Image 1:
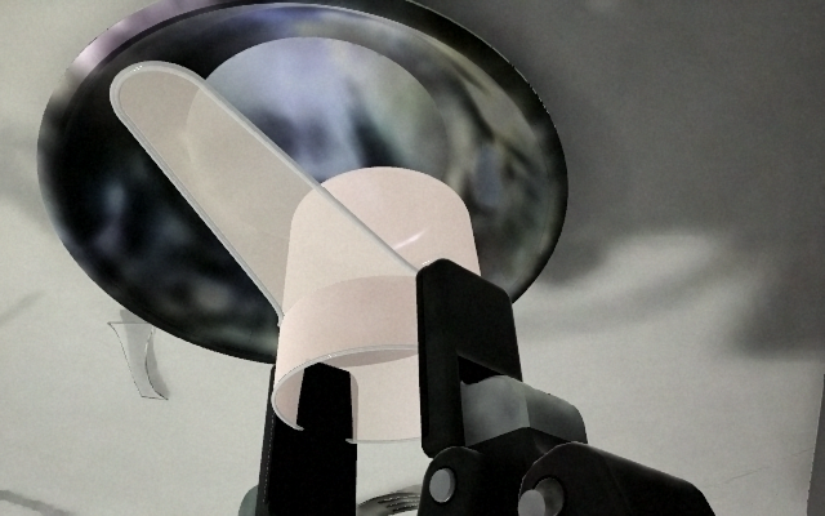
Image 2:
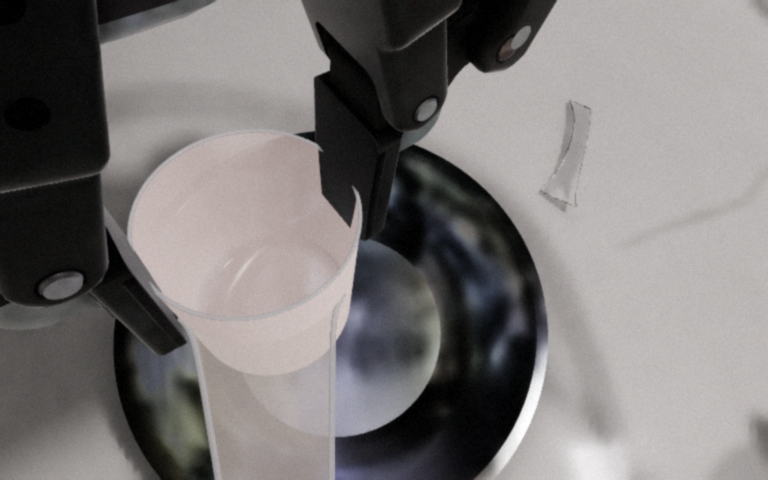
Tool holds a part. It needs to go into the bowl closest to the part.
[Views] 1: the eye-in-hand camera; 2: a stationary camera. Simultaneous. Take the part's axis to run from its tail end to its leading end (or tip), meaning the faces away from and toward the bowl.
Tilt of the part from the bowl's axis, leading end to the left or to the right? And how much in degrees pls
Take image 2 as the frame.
left, 2 deg
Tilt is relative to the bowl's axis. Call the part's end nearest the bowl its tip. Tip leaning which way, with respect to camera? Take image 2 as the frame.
Toward the camera.
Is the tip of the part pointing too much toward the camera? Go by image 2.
Yes
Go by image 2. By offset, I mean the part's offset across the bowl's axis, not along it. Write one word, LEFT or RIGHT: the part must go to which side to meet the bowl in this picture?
RIGHT
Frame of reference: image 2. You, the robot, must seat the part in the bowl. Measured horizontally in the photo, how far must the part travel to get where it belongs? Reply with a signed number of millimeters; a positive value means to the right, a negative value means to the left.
+18 mm
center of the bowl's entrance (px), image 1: (312, 226)
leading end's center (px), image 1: (381, 222)
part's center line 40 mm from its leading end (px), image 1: (387, 367)
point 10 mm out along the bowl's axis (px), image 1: (310, 255)
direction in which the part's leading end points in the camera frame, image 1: [-0.06, -0.81, 0.58]
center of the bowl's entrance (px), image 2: (338, 304)
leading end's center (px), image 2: (275, 303)
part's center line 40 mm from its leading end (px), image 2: (254, 232)
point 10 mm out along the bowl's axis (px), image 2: (338, 295)
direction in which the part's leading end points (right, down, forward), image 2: [-0.08, 0.51, 0.86]
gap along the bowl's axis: 4 mm
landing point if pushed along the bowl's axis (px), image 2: (277, 307)
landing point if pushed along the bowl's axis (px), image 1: (381, 210)
